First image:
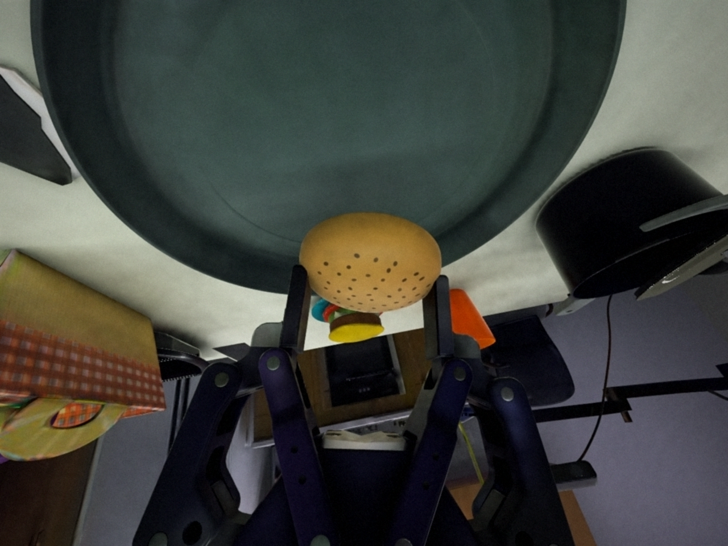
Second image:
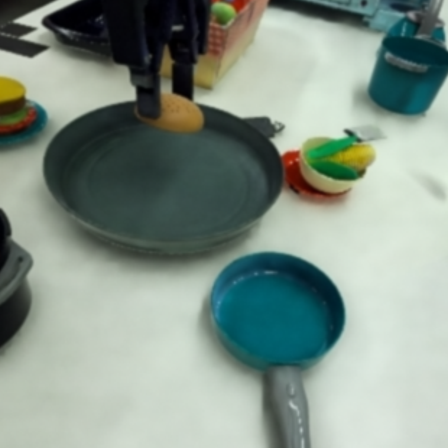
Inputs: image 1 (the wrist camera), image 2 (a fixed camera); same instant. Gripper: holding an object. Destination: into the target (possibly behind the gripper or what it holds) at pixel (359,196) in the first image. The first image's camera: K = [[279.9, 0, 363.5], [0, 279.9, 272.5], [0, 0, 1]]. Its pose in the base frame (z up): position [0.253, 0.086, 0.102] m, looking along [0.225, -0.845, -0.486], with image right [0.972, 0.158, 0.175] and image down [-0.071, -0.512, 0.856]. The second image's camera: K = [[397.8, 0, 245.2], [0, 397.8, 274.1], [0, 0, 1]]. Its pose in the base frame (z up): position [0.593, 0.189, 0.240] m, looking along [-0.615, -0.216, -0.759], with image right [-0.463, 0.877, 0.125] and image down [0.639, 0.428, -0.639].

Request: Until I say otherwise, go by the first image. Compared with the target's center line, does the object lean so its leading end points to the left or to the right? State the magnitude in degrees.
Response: Right, 14°
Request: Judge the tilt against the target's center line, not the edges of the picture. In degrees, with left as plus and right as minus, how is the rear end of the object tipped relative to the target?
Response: +14°
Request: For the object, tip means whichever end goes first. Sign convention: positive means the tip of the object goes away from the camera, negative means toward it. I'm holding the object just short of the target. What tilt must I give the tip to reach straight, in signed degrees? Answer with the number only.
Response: -6
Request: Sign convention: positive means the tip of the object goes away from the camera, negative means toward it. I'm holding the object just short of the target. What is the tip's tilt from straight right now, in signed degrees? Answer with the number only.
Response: 6
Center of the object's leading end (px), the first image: [370, 259]
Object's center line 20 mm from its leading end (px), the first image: [367, 294]
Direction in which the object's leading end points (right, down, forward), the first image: [0.08, -0.83, 0.56]
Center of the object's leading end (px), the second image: [169, 119]
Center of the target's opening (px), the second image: [170, 156]
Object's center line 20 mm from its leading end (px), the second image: [172, 98]
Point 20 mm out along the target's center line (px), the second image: [169, 140]
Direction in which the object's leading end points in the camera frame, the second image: [-0.27, 0.77, 0.58]
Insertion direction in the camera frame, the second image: [-0.12, 0.64, 0.76]
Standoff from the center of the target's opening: 41.6 mm
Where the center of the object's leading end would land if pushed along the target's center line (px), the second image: [170, 155]
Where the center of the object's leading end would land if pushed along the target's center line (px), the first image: [356, 198]
